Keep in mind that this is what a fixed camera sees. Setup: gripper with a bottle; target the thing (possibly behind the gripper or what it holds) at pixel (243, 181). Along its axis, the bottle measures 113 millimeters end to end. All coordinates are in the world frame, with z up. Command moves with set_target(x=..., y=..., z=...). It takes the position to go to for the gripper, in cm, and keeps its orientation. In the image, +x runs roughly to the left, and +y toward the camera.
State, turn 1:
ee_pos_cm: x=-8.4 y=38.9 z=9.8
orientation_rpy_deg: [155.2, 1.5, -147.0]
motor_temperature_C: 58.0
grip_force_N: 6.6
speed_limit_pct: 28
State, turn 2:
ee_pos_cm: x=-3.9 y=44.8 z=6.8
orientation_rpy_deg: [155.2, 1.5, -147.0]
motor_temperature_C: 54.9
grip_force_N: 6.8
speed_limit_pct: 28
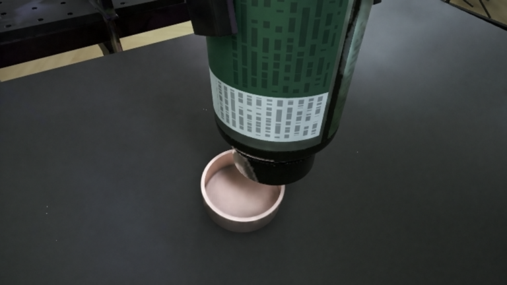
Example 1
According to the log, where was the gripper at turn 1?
x=-8.4 y=38.9 z=9.8
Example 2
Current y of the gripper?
44.8
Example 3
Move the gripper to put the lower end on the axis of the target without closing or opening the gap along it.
set_target(x=-2.3, y=45.5, z=6.8)
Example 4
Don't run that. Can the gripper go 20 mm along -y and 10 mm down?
set_target(x=-3.9, y=42.8, z=5.8)
